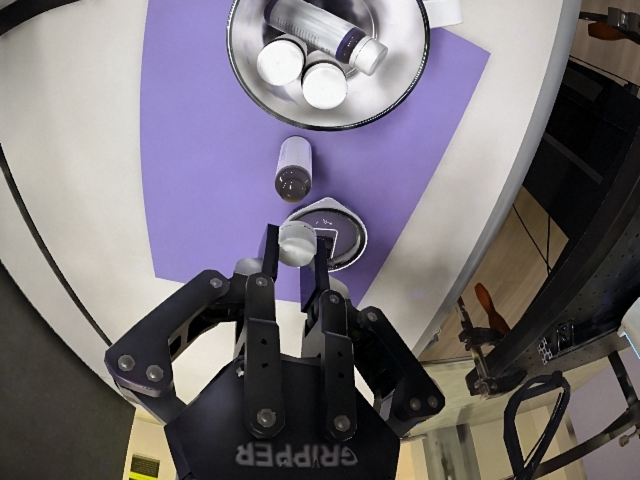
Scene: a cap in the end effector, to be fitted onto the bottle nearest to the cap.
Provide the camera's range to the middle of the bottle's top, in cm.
18.9 cm
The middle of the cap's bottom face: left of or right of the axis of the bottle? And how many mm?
3.5 mm right
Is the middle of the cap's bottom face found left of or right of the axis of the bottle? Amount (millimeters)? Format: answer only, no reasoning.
3.5 mm right
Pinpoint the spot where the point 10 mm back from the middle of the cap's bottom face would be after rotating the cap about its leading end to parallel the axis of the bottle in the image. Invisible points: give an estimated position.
[295, 248]
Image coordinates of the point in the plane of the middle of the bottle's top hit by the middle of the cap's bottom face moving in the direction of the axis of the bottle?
[297, 199]
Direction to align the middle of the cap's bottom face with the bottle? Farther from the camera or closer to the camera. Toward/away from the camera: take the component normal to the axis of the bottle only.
Closer
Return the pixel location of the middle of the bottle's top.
[292, 192]
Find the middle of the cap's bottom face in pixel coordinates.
[296, 235]
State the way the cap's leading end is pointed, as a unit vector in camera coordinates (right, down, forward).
[-0.04, -0.68, 0.73]
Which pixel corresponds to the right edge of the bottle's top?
[305, 193]
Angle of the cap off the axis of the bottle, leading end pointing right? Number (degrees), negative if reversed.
0
